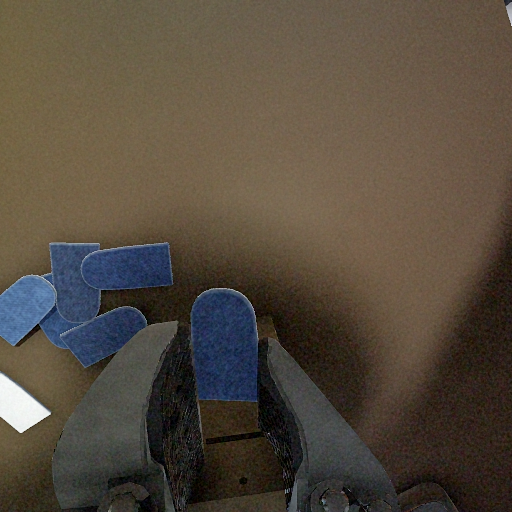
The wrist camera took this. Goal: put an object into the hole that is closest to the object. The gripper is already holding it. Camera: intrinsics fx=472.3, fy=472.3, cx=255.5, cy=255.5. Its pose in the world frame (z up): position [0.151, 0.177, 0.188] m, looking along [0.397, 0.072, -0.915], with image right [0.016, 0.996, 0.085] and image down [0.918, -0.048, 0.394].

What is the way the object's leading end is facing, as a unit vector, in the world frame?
[1.00, 0.02, 0.00]
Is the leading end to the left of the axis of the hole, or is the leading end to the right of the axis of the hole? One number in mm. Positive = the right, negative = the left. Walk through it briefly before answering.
Leading end at [229, 399], hole at [237, 437]
Gap along the axis ≈ 17.4 mm
Pushed straight in, it lands at [233, 443]
Its miss has a component of 4.8 px to the left
Scale that way ≈ 3.19 px/mm
Offset = 4.8 / 3.19 = 1.5 mm
Answer: -1.5
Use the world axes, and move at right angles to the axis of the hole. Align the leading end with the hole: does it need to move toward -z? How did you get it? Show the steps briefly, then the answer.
Move to the right ≈ 1.5 mm, along [-0.03, 1.00, -0.02]
Move away from the viewer ≈ 2.3 mm, along [0.00, -0.02, -1.00]
z: 1.5 × -0.02 + 2.3 × -1.0 = -2.3 mm
Answer: Yes
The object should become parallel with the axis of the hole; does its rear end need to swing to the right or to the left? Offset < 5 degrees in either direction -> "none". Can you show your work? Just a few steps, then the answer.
Leading end at [229, 399]
30 mm back along its center line: [222, 311]
If it were straight, that would be at [221, 311]
The difference has a component of 0.7 px to the right
At about 3.68 px/mm, that's 0.7 / 3.68 = 0.2 mm
Its rear end leans asin(0.2 / 30) = 0° that way
Answer: none
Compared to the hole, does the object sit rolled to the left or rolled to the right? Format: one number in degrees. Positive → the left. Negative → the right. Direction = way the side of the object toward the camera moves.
13
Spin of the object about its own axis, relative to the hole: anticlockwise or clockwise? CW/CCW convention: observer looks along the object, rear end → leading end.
Clockwise
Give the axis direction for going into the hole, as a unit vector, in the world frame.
[1.00, 0.03, 0.00]
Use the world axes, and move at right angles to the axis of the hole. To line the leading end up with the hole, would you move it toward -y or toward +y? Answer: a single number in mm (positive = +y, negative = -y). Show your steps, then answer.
Move to the right ≈ 1.5 mm, along [-0.03, 1.00, -0.02]
Move away from the viewer ≈ 2.3 mm, along [0.00, -0.02, -1.00]
y: 1.5 × 1.0 + 2.3 × -0.02 = 1.5 mm
Answer: 1.5
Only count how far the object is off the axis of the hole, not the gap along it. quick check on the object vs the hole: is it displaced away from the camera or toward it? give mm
toward the camera, 2.3 mm
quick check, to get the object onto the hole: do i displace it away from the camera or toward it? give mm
away from the camera, 2.3 mm
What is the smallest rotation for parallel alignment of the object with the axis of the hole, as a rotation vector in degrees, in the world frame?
[0, 0, 0]
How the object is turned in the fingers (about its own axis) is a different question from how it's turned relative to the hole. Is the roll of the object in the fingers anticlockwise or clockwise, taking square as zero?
Clockwise
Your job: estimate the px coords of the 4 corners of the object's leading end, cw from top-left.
[198, 395], [262, 398], [261, 402], [196, 399]
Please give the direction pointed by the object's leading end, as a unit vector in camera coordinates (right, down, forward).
[0.04, 0.92, 0.40]
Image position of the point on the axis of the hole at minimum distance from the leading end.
[234, 393]
